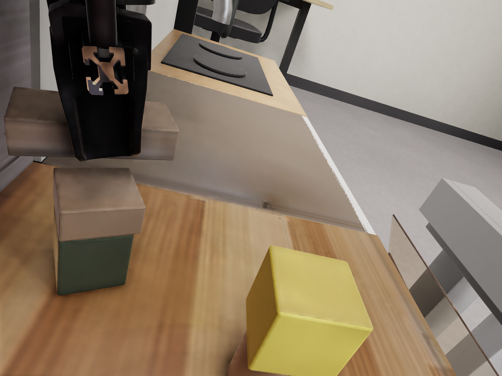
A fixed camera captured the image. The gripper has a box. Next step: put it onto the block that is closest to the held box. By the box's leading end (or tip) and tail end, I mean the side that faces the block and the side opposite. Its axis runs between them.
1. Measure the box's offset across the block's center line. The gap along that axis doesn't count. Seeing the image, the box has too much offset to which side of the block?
The left
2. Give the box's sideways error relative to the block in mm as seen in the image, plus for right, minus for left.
-2.1 mm
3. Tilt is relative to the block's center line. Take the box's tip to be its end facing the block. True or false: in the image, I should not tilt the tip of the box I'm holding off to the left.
False
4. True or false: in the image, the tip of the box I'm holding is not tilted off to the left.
True
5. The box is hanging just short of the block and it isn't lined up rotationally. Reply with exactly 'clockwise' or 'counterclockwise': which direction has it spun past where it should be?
clockwise
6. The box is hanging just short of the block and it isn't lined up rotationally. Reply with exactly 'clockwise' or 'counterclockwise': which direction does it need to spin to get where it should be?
counterclockwise
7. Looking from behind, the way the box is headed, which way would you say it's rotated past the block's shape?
Clockwise.
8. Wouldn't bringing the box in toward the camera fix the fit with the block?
Yes
